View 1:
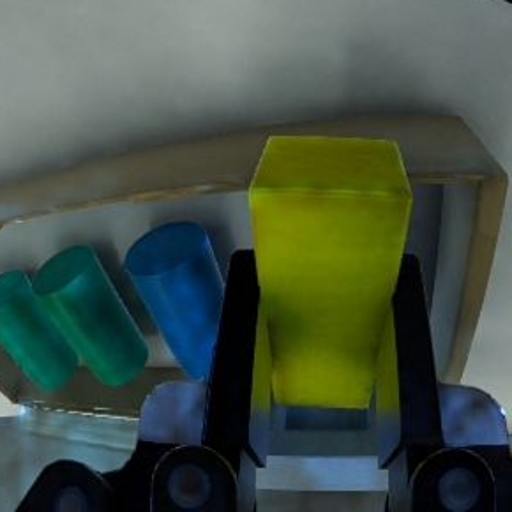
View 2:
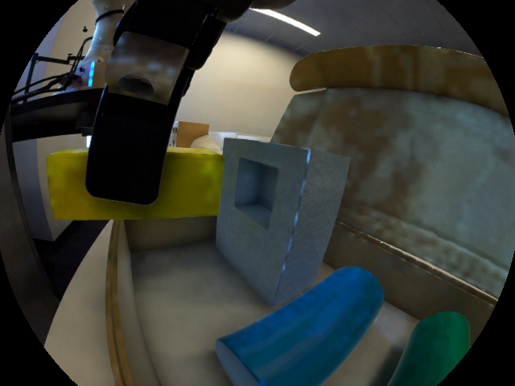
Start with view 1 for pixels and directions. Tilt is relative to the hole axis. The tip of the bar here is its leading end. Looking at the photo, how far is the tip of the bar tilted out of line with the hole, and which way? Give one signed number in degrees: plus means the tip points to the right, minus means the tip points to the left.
-6°
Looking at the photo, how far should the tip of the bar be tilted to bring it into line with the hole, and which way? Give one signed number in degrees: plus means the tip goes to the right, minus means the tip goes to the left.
6°
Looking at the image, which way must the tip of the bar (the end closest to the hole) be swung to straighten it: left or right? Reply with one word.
right
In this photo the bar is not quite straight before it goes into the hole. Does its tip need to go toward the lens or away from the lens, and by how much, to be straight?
Toward the lens, 2°
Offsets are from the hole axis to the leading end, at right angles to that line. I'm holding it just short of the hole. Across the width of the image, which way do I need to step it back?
To the left.
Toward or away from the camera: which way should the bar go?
Away from the camera
